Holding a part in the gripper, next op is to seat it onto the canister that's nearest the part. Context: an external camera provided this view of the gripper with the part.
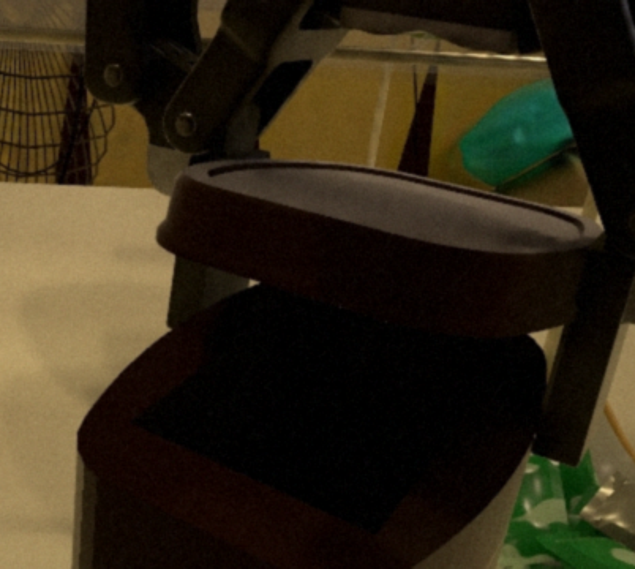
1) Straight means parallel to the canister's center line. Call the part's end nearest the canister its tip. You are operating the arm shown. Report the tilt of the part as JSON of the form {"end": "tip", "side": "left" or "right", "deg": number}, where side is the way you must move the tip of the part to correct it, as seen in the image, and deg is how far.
{"end": "tip", "side": "right", "deg": 3}

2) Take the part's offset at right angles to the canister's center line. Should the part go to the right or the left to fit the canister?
It should go to the left.

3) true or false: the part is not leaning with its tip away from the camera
true

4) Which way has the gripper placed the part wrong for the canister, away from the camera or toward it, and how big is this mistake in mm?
Away from the camera, 28.2 mm.
